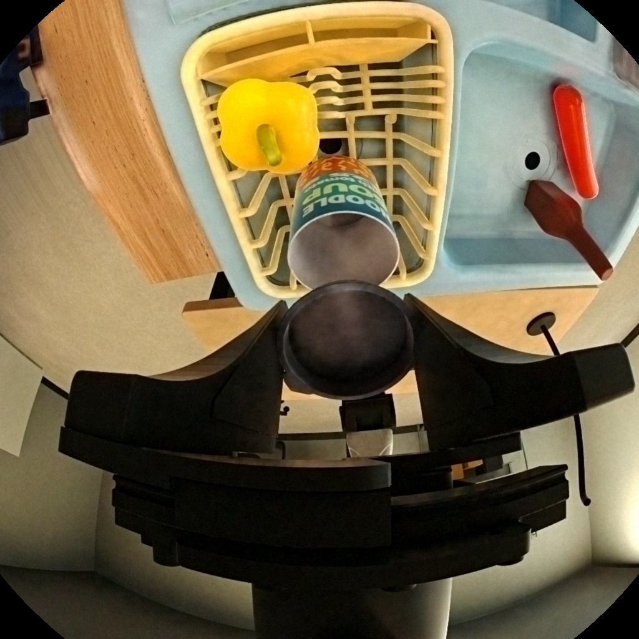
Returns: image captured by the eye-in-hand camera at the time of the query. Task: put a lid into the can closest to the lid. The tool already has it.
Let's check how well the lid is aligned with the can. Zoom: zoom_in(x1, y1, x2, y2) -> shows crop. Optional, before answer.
zoom_in(180, 150, 430, 400)
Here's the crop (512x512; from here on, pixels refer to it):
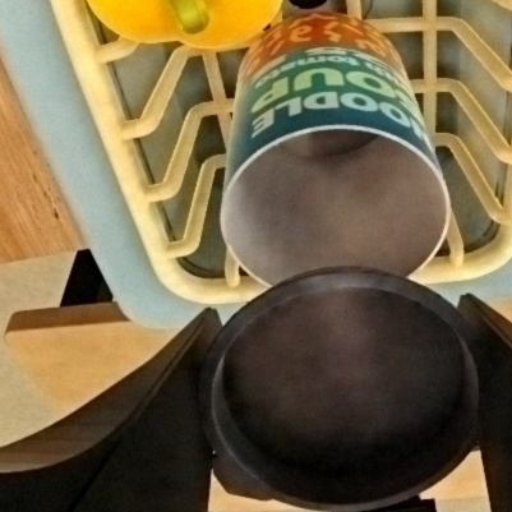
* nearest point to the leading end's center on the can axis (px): (349, 348)
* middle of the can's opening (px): (336, 223)
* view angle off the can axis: 41°
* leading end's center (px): (344, 380)
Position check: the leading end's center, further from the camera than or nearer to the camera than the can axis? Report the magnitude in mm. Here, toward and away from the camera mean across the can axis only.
further, 12.6 mm
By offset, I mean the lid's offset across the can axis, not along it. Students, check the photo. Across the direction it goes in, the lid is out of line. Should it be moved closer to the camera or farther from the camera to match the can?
Closer
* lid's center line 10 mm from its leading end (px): (346, 405)
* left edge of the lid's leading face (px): (222, 390)
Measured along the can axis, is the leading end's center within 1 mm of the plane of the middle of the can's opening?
no
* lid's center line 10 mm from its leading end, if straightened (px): (347, 417)
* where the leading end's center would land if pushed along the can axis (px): (333, 257)
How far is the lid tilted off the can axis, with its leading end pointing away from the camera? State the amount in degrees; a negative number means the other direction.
+22
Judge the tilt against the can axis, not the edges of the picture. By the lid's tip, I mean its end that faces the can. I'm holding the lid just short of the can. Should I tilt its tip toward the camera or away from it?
Toward the camera.
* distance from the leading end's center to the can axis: 12.7 mm
